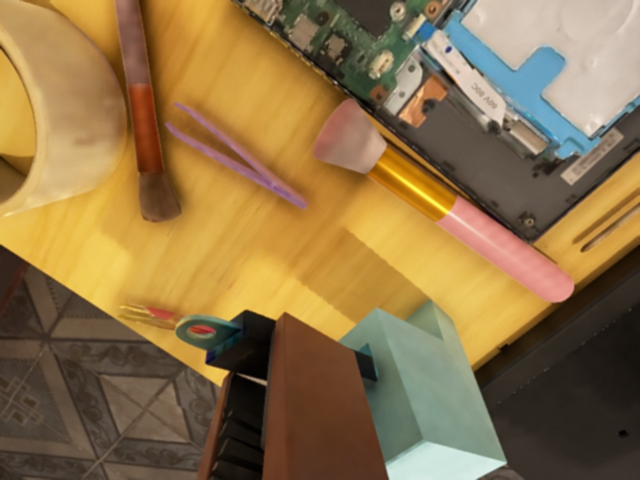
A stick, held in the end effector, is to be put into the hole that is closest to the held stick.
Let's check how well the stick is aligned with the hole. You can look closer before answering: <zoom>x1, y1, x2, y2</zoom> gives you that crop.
<zoom>200, 190, 490, 480</zoom>
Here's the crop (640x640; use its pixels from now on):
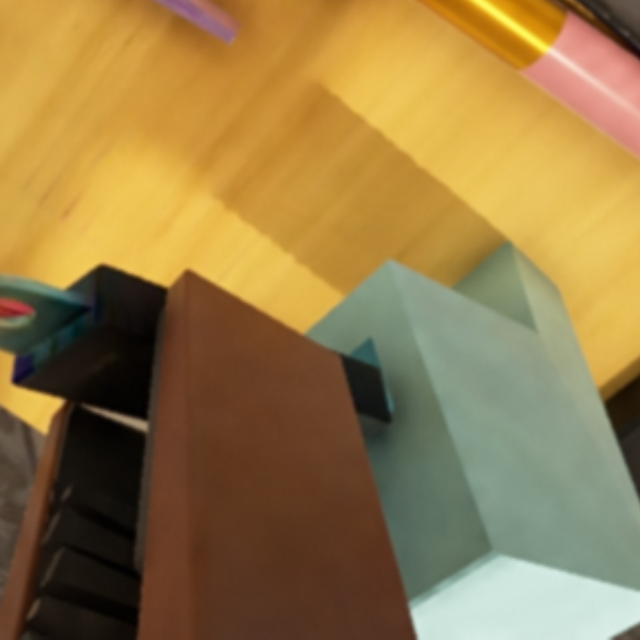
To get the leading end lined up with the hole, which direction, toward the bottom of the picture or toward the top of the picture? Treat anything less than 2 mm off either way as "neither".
neither
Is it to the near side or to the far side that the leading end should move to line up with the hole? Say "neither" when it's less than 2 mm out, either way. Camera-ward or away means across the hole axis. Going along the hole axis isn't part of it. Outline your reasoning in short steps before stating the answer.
Leading end at [348, 419], hole at [334, 409]
Gap along the axis ≈ 0.4 mm
Pushed straight in, it lands at [350, 419]
Its miss has a component of 18.4 px to the near side
Scale that way ≈ 4.12 px/mm
Offset = 18.4 / 4.12 = 4.5 mm
Final answer: Far side
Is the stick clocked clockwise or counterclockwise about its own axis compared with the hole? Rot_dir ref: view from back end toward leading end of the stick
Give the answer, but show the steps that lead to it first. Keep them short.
Across its leading end, its midline runs from [344, 392] to [353, 447]
Matched to the hole, that would run from [341, 394] to [356, 445]
So it's rolled about 7° clockwise
Final answer: Clockwise
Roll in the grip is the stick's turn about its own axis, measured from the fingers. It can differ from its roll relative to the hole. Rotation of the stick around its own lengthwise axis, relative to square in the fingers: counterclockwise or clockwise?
Clockwise
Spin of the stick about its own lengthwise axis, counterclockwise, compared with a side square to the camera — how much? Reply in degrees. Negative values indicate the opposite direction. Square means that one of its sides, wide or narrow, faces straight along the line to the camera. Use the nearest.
36
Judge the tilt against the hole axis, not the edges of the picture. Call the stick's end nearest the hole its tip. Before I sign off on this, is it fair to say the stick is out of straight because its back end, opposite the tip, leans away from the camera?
No
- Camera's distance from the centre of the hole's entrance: 14.3 cm
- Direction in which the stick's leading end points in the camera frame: [0.75, 0.43, 0.50]
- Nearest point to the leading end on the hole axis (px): [332, 409]
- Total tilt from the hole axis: 2°
